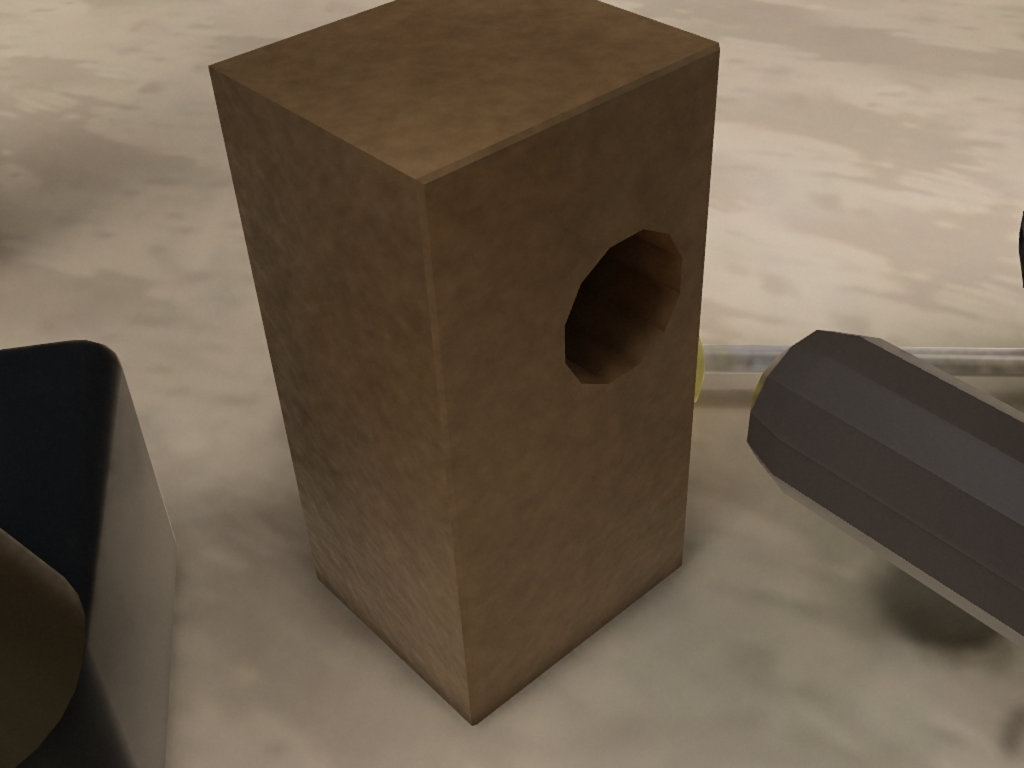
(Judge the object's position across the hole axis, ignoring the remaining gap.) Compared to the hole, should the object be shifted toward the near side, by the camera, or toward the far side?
Toward the near side, 3 mm.
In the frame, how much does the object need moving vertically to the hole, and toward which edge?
1 mm, toward the bottom edge
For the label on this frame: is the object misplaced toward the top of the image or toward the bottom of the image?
Top
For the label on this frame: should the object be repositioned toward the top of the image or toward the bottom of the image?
Bottom
